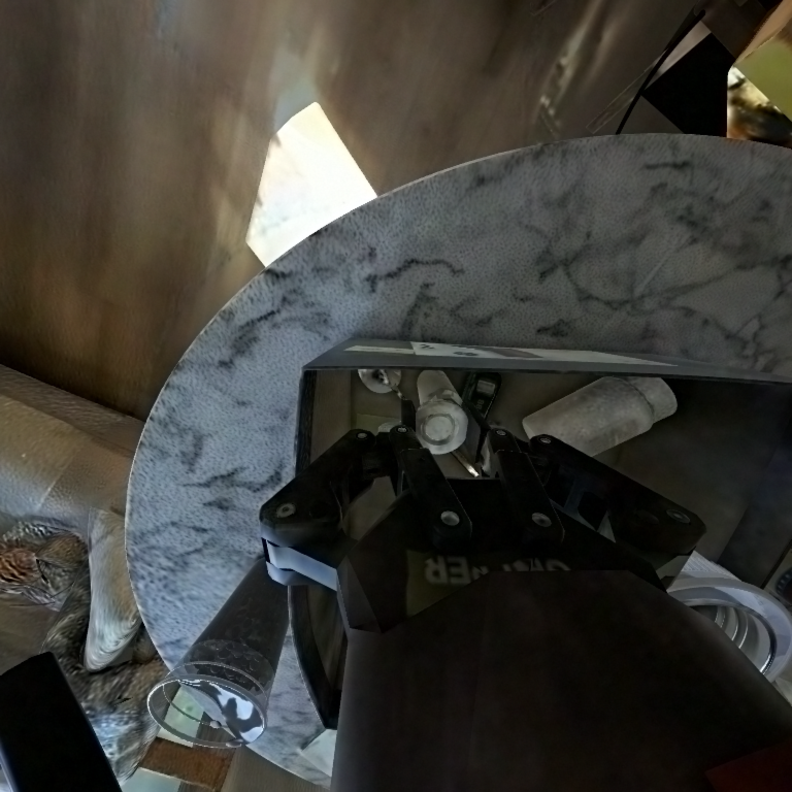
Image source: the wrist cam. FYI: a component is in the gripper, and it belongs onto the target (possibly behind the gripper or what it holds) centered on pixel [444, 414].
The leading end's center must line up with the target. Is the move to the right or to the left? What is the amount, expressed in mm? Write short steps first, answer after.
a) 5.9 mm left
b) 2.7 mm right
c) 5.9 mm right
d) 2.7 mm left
Leading end at [436, 419], target at [444, 414]
Gap along the axis ≈ 1.8 mm
Pushed straight on, it lands at [435, 418]
Its miss has a component of 9.4 px to the left
Scale that way ≈ 1.6 px/mm
Offset = 9.4 / 1.6 = 5.9 mm
Final answer: c
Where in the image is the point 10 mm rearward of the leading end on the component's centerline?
[438, 427]
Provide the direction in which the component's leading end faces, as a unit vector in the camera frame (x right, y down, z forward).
[-0.01, -0.38, 0.93]
